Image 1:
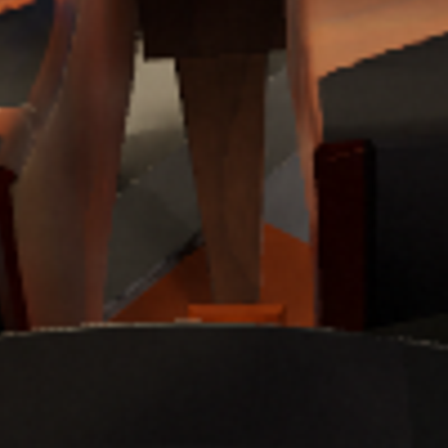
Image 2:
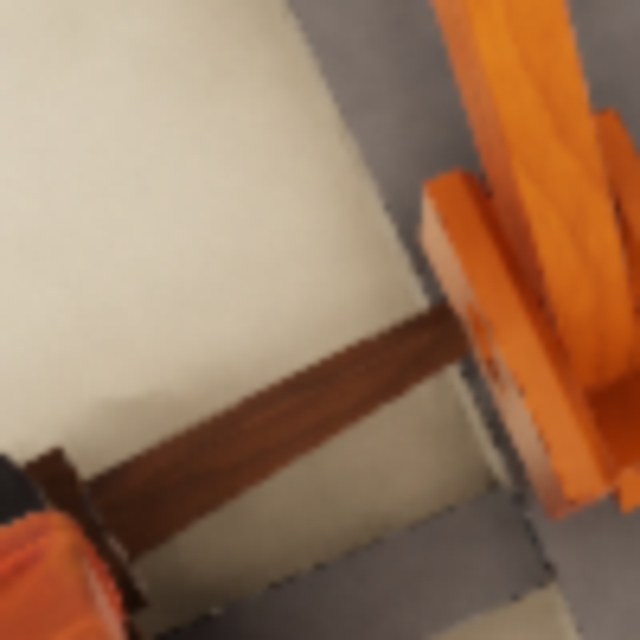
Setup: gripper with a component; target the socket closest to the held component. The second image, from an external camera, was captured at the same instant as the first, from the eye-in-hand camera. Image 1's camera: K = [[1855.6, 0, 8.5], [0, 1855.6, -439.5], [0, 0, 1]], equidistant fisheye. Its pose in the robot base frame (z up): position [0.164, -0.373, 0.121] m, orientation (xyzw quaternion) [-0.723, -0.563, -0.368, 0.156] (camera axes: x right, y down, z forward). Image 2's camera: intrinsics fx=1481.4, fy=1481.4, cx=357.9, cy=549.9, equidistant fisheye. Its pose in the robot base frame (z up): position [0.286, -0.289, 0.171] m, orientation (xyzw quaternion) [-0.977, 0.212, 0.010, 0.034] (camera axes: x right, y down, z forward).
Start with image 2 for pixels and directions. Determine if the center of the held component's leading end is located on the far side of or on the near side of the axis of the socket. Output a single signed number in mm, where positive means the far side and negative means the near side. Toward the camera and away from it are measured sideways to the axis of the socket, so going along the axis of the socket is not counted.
3.1

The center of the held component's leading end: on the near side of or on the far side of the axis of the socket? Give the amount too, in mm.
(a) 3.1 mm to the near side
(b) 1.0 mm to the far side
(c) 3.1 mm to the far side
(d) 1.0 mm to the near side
c

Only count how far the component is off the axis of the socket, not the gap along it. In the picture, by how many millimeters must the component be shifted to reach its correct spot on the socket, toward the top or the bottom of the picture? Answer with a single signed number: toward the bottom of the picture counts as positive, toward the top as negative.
+2.6 mm

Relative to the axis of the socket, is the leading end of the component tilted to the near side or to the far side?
far side

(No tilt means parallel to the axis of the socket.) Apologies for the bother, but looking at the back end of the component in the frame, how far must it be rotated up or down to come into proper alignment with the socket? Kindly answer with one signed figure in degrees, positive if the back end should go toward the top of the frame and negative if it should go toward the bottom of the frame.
+5°

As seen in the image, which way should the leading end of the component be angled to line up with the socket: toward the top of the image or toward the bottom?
bottom
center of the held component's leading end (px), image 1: (236, 290)
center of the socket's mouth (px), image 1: (237, 325)
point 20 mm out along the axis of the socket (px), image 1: (229, 182)
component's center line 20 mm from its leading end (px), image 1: (228, 163)
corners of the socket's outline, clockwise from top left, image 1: (195, 310), (279, 307), (279, 339), (194, 342)
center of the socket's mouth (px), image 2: (484, 343)
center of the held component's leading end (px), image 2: (459, 325)
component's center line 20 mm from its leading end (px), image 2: (283, 423)
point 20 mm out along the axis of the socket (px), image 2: (297, 428)
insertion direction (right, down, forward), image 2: [0.91, -0.42, -0.02]
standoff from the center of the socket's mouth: 1.2 mm
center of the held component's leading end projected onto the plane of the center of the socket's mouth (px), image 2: (470, 320)
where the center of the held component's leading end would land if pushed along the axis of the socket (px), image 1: (236, 298)
